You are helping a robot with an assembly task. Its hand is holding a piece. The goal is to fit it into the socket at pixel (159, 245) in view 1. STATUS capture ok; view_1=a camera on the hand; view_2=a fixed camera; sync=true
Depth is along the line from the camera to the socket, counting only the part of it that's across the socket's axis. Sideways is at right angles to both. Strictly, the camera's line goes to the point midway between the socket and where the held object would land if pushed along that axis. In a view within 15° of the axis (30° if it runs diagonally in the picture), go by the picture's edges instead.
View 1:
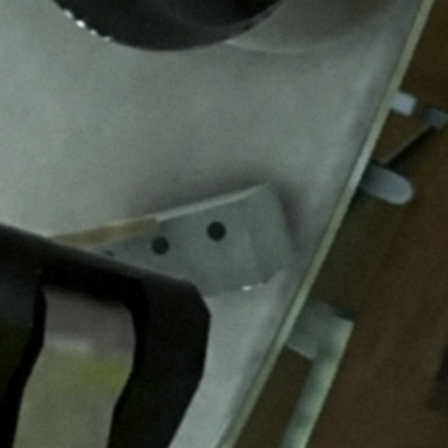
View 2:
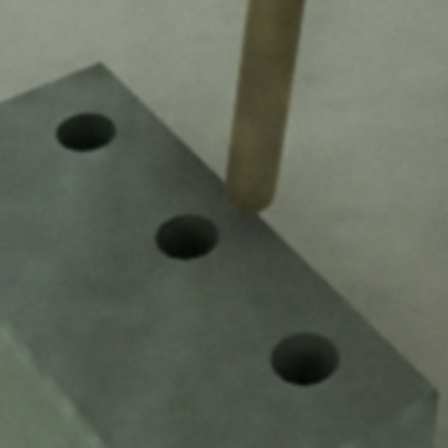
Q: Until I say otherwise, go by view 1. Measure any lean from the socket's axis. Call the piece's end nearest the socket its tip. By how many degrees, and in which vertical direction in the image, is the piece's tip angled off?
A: 4° down

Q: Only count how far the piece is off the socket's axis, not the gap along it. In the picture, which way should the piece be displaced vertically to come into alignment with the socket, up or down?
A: Down

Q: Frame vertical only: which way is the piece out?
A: Toward the top

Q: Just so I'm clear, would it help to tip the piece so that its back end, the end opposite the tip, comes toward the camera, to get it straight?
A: No

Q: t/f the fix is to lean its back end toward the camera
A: false

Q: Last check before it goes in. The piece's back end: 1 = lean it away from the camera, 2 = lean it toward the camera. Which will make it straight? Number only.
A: 1
